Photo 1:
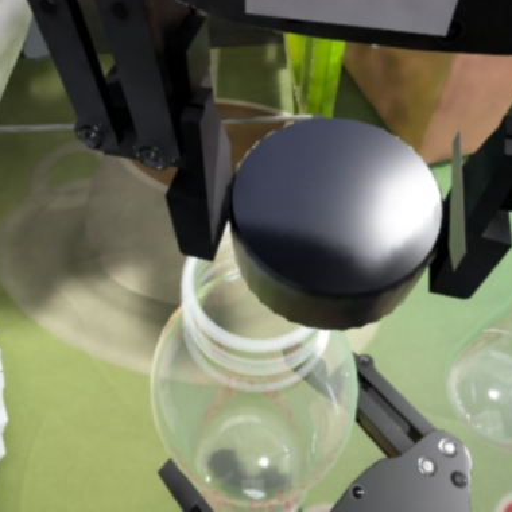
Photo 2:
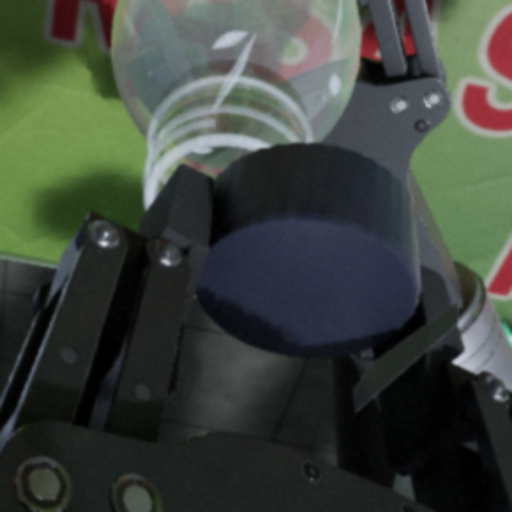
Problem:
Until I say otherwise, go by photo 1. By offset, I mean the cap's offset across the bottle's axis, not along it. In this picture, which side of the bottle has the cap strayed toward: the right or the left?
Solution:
It has strayed toward the right.
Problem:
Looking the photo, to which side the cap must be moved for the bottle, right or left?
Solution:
Left
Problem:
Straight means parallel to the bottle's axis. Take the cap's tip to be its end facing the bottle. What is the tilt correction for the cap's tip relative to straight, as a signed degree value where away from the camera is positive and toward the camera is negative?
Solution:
-7°
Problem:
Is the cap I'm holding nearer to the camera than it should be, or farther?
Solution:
It's farther than it should be.
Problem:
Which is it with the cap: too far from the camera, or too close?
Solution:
Too far from the camera, 8.2 mm.
